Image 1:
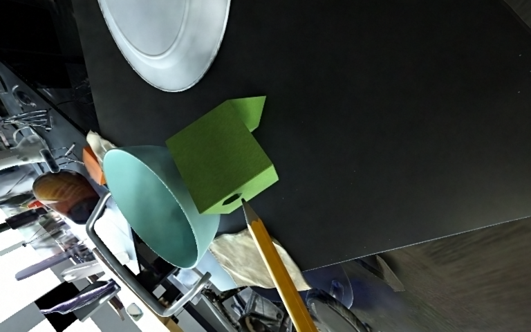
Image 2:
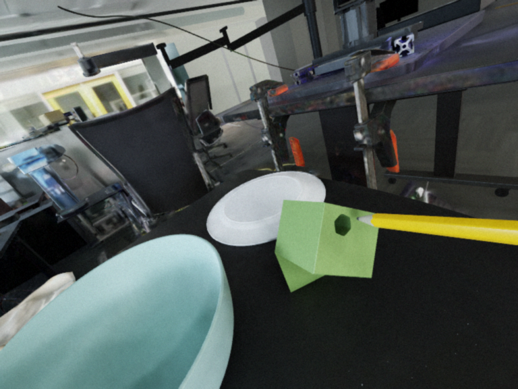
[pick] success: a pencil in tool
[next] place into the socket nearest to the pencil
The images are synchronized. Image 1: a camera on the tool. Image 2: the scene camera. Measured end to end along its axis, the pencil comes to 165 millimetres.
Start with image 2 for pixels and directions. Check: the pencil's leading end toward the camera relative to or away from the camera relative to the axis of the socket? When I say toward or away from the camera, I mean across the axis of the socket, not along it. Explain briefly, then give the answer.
Image 2: leading end at (357, 218), socket at (342, 224)
Image 1: leading end at (242, 198), socket at (232, 199)
Let g be the gap along the axis, d the offset away from image 2's camera, and s the offset downward in image 2
s ≈ -5.3 mm
In image 2 it looks 7.5 mm out along the axis: 0.68 g + 0.73 d + 0.02 s = 7.5
In image 1 it looks 2.5 mm out along the axis: 0.97 g - 0.07 d + 0.24 s = 2.5
Solving: g = 4.3 mm, d = 6.4 mm
Answer: away

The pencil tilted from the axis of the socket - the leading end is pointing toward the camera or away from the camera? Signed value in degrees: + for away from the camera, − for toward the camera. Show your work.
Leading end at (357, 218)
50 mm back along its center line: (449, 226)
If it were straight, that would be at (454, 232)
The difference has a component of 4.9 px toward the camera
At about 1.52 px/mm, that's 4.9 / 1.52 = 3.2 mm
Its tail end leans asin(3.2 / 50) = 4° that way, so its leading end points away from the camera
Answer: 4

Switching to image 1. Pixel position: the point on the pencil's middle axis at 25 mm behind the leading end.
(263, 241)

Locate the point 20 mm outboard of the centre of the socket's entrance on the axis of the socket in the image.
(249, 229)

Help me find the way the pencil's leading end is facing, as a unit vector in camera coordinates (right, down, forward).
[-0.48, -0.81, 0.34]

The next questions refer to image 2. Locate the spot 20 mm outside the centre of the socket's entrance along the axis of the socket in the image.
(369, 230)

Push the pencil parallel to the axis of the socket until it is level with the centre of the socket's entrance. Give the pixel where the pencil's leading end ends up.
(351, 217)

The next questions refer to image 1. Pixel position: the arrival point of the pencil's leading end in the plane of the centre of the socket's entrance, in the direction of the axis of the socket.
(238, 192)
